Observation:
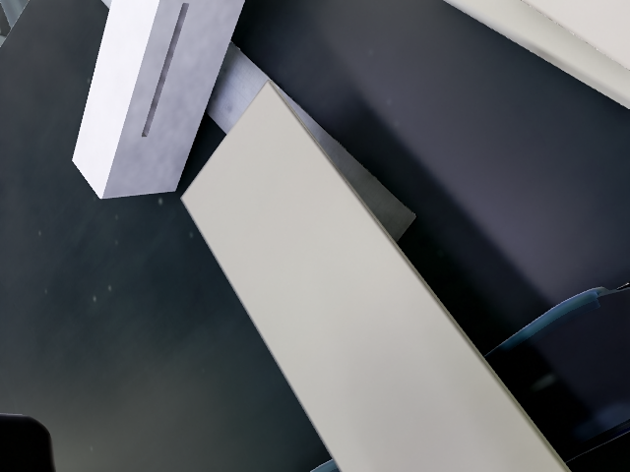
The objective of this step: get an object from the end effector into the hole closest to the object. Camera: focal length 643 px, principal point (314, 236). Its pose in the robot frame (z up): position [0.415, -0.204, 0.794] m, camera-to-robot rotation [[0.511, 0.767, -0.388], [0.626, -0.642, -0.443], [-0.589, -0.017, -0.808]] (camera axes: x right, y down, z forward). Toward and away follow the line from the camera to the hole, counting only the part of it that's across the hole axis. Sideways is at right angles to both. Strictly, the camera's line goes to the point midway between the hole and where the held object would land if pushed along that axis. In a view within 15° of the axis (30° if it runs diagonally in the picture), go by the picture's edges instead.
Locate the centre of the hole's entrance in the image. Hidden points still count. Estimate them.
(163, 74)
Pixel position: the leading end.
(223, 142)
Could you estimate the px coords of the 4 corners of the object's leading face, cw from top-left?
(267, 79), (271, 80), (184, 198), (179, 197)
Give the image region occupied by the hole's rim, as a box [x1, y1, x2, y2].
[141, 2, 189, 137]
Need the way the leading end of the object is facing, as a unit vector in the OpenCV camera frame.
[-0.51, -0.73, 0.46]
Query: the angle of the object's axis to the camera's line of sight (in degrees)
51°
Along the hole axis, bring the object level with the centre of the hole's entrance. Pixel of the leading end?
(167, 81)
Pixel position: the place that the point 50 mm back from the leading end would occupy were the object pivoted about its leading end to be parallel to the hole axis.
(318, 243)
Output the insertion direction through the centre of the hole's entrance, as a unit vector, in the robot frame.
[-0.99, -0.17, 0.00]
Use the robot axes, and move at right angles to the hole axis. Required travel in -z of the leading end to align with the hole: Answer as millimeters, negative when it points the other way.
-2.7
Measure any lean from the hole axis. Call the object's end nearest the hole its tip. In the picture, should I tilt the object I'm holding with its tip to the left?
Yes
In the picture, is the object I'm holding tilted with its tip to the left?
No
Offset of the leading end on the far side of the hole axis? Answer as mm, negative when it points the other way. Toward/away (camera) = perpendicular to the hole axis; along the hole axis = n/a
+3.4
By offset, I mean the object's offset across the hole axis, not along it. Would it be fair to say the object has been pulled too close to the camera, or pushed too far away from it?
pushed
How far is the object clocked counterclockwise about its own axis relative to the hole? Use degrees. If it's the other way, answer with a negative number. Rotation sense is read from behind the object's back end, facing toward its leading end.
-13
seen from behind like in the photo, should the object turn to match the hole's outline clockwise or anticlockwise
anticlockwise
